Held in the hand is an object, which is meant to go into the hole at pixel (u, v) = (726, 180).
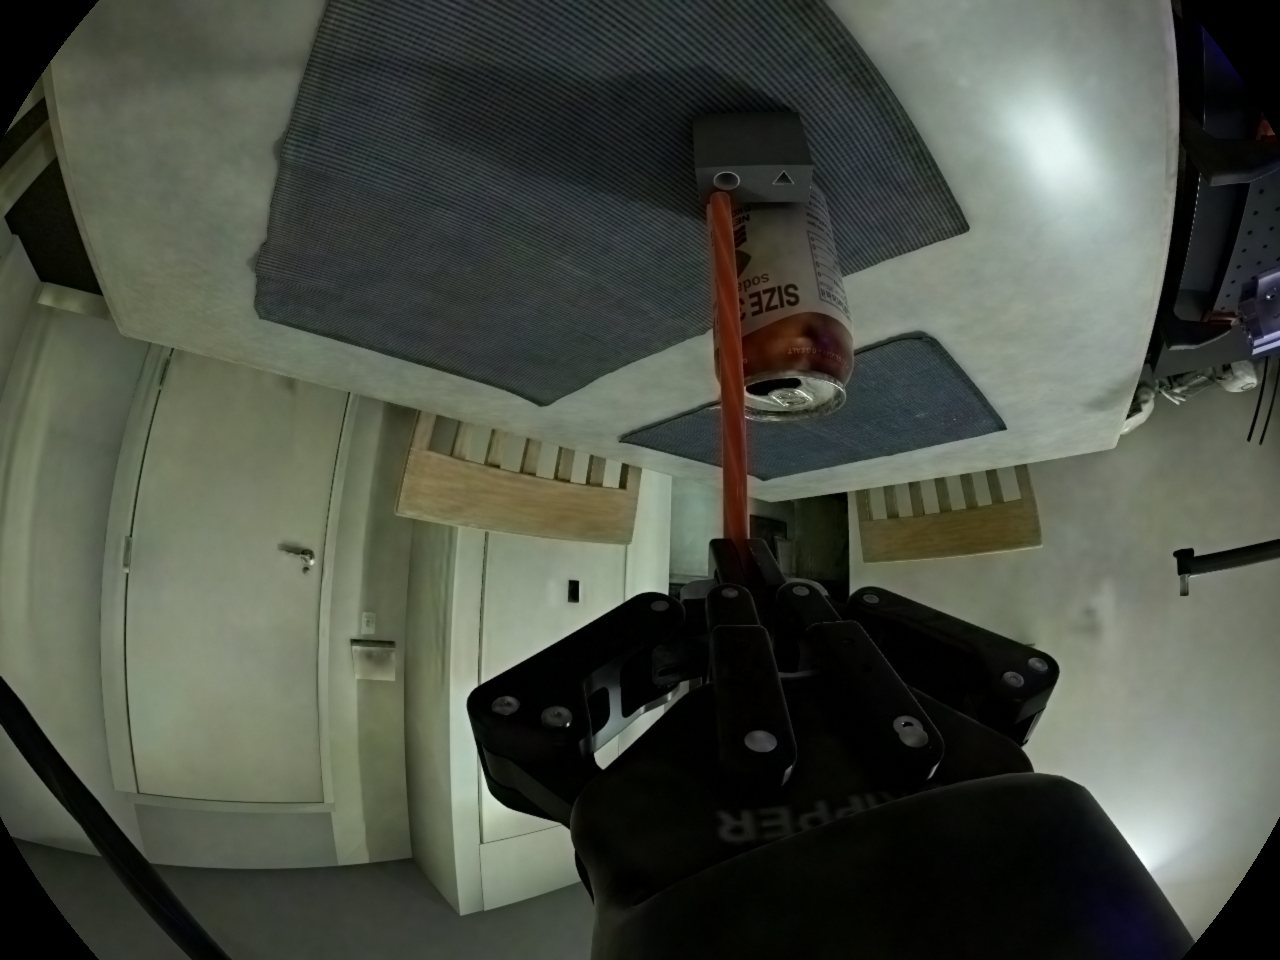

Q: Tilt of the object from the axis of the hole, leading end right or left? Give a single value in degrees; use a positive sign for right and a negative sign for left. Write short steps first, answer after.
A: Leading end at [719, 197]
50 mm back along its center line: [727, 292]
If it were straight, that would be at [725, 286]
The difference has a component of 1.0 px right
At about 2.56 px/mm, that's 1.0 / 2.56 = 0.4 mm
Its back end leans asin(0.4 / 50) = 0° that way
=> 0
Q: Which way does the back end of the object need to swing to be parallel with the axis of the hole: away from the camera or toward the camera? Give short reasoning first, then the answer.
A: Leading end at [719, 197]
50 mm back along its center line: [727, 292]
If it were straight, that would be at [725, 286]
The difference has a component of 5.7 px away from the camera
At about 1.44 px/mm, that's 5.7 / 1.44 = 4.0 mm
Its back end leans asin(4.0 / 50) = 5° that way, so its leading end points toward the camera
=> toward
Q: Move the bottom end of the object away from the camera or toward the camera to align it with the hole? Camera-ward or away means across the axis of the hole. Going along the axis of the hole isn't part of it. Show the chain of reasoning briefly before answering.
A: Leading end at [719, 197], hole at [726, 180]
Gap along the axis ≈ 2.0 mm
Pushed straight in, it lands at [719, 194]
Its miss has a component of 13.2 px away from the camera
Scale that way ≈ 1.59 px/mm
Offset = 13.2 / 1.59 = 8.3 mm
=> toward
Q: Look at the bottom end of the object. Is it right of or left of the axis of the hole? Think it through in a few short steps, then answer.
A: Leading end at [719, 197], hole at [726, 180]
Gap along the axis ≈ 2.0 mm
Pushed straight in, it lands at [719, 194]
Its miss has a component of 8.2 px left
Scale that way ≈ 2.31 px/mm
Offset = 8.2 / 2.31 = 3.5 mm
=> left
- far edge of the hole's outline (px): [727, 189]
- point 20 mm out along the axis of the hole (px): [729, 213]
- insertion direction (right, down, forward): [0.03, -0.97, 0.22]
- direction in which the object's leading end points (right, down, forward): [0.01, -0.99, 0.15]
